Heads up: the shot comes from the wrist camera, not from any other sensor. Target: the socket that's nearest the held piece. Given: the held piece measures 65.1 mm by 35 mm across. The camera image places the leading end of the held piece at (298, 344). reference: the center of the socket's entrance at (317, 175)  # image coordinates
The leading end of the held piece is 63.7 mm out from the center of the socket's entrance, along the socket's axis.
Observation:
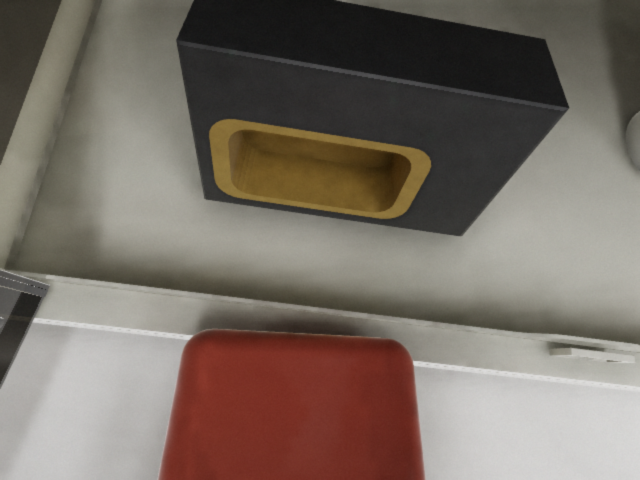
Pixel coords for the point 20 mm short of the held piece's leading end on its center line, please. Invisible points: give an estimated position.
(295, 413)
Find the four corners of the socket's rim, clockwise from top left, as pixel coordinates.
(226, 125), (417, 156), (388, 214), (231, 191)
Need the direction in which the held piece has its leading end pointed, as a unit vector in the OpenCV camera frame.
[0.01, -0.85, 0.52]
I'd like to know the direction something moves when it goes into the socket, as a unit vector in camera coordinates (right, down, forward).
[0.08, -0.85, 0.52]
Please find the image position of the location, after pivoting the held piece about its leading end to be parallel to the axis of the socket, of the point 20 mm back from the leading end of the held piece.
(291, 413)
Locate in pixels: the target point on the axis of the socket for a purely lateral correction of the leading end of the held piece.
(299, 339)
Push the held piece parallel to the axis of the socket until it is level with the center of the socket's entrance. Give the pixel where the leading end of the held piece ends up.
(316, 184)
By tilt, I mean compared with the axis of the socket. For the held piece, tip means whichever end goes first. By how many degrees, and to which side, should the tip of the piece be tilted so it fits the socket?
4° to the right
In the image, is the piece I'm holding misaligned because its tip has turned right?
No
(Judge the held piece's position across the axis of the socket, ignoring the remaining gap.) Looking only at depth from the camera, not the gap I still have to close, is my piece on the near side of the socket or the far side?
It's on the far side.
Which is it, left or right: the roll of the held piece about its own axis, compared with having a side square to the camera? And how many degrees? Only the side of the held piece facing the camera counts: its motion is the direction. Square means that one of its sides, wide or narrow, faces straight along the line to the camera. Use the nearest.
right, 4 degrees
